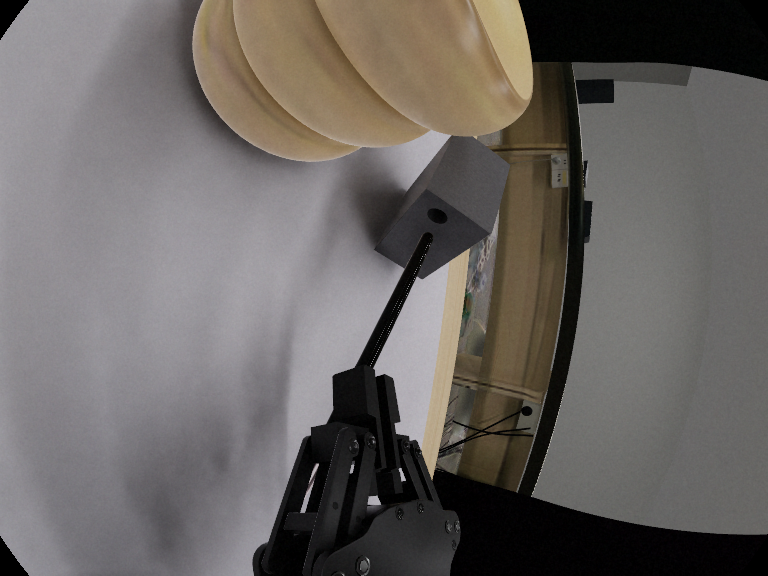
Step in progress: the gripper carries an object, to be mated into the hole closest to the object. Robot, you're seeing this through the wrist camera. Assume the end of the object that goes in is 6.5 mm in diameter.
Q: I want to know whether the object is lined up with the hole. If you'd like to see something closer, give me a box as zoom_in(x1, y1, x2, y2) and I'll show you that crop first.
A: zoom_in(360, 180, 460, 280)
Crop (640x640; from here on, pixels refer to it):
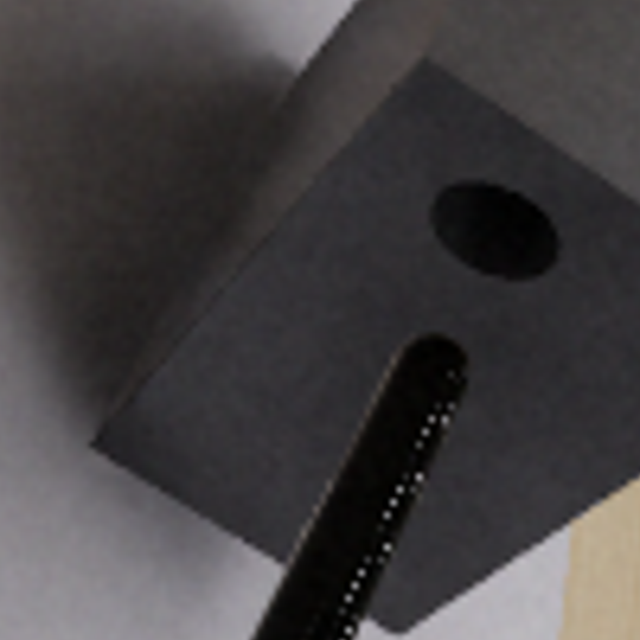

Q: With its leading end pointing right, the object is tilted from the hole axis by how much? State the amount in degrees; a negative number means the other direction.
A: +1

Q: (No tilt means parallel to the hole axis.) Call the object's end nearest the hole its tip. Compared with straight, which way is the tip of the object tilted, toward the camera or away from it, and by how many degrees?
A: Toward the camera, 8°

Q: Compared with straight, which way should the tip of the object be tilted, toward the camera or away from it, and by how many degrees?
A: Away from the camera, 8°

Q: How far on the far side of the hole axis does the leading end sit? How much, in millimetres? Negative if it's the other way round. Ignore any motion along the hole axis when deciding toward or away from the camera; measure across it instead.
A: +6.3

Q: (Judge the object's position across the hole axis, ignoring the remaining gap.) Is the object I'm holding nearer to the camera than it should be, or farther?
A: It's farther than it should be.

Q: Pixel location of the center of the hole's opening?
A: [494, 231]

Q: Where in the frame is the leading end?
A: [446, 340]

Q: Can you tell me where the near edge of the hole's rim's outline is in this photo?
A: [513, 190]

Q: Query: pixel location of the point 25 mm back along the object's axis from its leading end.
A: [304, 637]

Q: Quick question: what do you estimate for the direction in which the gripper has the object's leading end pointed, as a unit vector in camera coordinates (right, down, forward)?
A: [0.43, -0.86, 0.27]

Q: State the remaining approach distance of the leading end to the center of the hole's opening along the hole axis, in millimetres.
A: 5.9 mm

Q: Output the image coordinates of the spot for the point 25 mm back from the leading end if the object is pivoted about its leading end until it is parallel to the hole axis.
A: [318, 620]

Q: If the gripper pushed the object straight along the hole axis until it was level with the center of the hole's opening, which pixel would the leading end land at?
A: [473, 281]
